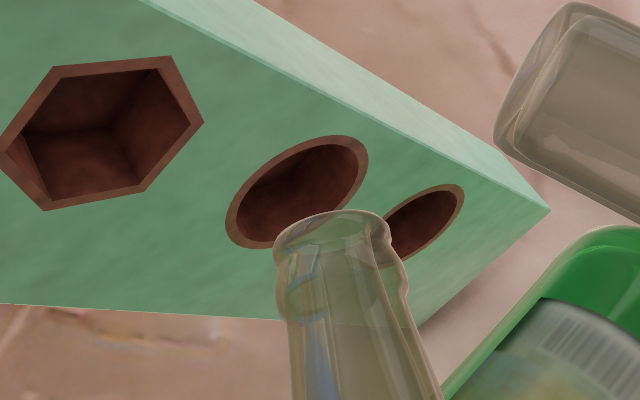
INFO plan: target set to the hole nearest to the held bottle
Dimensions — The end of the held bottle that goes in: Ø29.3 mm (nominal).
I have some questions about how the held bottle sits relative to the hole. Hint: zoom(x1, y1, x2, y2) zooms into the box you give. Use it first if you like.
zoom(100, 50, 450, 400)
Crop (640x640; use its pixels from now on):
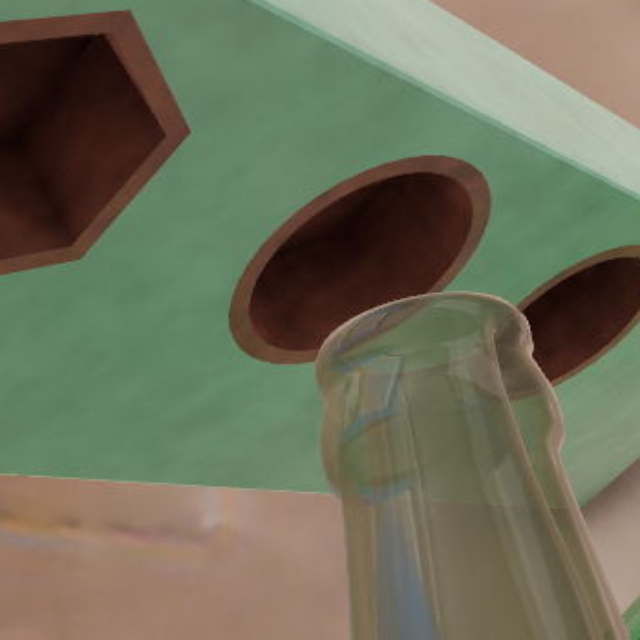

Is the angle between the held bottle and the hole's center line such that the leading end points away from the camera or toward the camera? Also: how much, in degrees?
2 degrees toward

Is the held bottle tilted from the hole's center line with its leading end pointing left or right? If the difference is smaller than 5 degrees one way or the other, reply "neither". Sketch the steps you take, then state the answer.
Leading end at (418, 335)
30 mm back along its center line: (470, 571)
If it were straight, that would be at (551, 532)
The difference has a component of 89.3 px left
At about 8.8 px/mm, that's 89.3 / 8.8 = 10.1 mm
Its rear end leans asin(10.1 / 30) = 20° that way, so its leading end points right
Answer: Right
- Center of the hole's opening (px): (364, 265)
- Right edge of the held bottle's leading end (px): (521, 306)
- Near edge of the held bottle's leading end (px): (391, 296)
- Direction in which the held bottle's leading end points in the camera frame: [-0.19, -0.88, 0.43]
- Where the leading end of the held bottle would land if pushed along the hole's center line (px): (370, 264)
